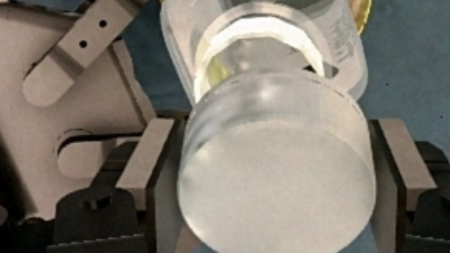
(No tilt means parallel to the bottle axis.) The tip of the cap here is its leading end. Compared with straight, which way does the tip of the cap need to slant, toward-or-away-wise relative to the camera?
Away from the camera
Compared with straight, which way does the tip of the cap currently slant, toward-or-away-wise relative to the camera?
Toward the camera
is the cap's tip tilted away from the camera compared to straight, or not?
no
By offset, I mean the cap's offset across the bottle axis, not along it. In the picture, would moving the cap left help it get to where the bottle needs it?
Yes
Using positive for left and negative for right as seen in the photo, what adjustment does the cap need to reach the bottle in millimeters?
+4.7 mm
